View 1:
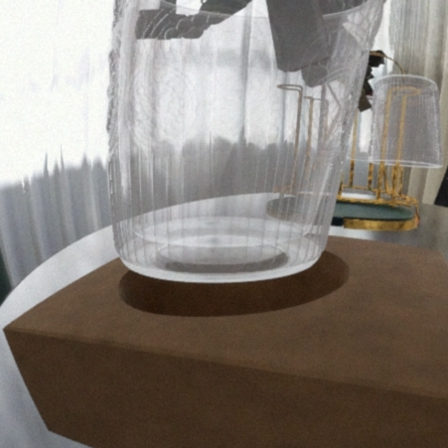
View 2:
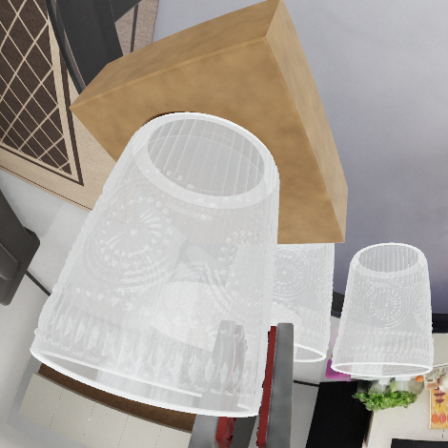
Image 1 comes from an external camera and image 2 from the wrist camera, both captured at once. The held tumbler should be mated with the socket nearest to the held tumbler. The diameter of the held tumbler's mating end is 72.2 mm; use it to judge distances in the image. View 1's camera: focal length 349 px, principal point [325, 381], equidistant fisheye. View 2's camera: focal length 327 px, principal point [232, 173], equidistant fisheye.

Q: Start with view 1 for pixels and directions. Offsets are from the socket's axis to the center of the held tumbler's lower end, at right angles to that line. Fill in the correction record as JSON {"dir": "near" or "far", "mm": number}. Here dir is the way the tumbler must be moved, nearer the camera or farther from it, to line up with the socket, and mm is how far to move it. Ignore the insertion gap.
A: {"dir": "near", "mm": 8.0}
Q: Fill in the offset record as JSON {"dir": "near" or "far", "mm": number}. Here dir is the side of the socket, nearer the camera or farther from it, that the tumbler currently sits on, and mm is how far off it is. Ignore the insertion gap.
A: {"dir": "far", "mm": 8.0}
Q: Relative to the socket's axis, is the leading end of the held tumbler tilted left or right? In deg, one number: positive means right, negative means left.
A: -5
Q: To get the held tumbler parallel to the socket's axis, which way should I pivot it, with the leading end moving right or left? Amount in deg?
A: 5° right
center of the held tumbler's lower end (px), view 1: [219, 253]
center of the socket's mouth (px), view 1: [232, 265]
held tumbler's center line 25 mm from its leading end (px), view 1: [224, 178]
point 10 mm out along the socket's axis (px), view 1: [231, 235]
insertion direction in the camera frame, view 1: [-0.06, 0.80, 0.60]
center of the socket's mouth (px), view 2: [203, 170]
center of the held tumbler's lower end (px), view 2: [204, 162]
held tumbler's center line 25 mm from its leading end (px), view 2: [190, 210]
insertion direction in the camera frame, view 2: [0.25, -0.75, 0.61]
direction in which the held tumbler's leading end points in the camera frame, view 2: [0.18, -0.79, 0.58]
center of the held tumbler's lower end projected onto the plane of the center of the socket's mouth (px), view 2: [206, 159]
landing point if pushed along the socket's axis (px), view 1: [220, 259]
